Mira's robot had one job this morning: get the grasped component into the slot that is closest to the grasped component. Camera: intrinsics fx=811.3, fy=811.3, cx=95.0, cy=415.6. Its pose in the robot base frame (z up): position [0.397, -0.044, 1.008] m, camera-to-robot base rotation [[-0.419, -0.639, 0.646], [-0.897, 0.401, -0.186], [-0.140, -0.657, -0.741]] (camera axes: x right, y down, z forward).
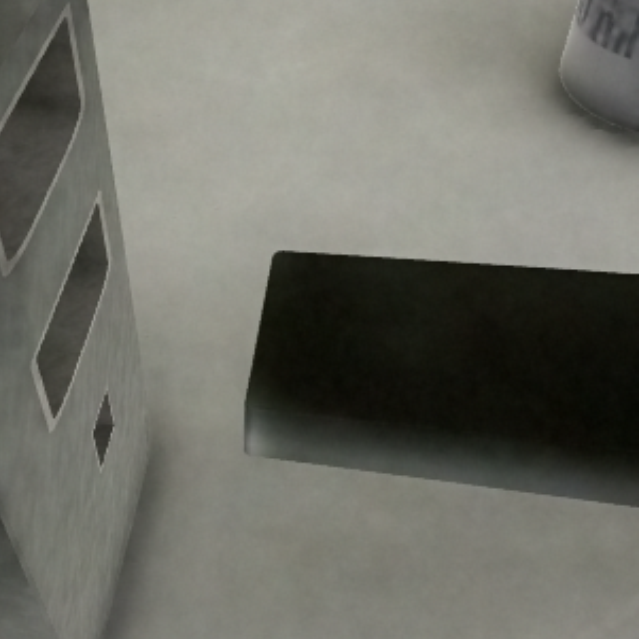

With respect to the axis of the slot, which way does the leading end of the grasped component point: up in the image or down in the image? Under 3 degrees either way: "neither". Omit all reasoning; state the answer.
neither
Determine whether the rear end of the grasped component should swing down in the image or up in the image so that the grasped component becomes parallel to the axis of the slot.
Up
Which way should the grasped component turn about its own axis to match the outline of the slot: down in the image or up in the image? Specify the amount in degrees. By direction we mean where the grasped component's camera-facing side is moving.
Up, 1 degree
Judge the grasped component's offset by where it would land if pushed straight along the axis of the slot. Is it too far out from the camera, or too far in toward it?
Too far out from the camera, 9.6 mm.
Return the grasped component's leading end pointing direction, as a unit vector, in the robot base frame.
[0.64, 0.77, 0.04]
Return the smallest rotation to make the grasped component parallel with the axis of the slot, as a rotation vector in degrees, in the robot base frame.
[-2, 1, 1]
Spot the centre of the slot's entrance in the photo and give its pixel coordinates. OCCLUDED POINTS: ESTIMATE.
(77, 309)
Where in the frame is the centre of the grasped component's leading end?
(257, 350)
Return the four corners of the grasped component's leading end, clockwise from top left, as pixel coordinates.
(272, 248), (268, 306), (241, 461), (243, 407)
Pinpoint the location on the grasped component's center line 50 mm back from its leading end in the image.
(564, 382)
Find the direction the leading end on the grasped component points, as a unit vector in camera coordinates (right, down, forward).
[-0.96, -0.13, 0.24]
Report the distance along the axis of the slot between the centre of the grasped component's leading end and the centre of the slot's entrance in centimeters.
3.13 cm
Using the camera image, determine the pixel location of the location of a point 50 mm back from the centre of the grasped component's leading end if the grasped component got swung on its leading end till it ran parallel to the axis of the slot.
(567, 372)
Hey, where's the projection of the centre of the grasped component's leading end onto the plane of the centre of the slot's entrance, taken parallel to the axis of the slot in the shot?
(90, 339)
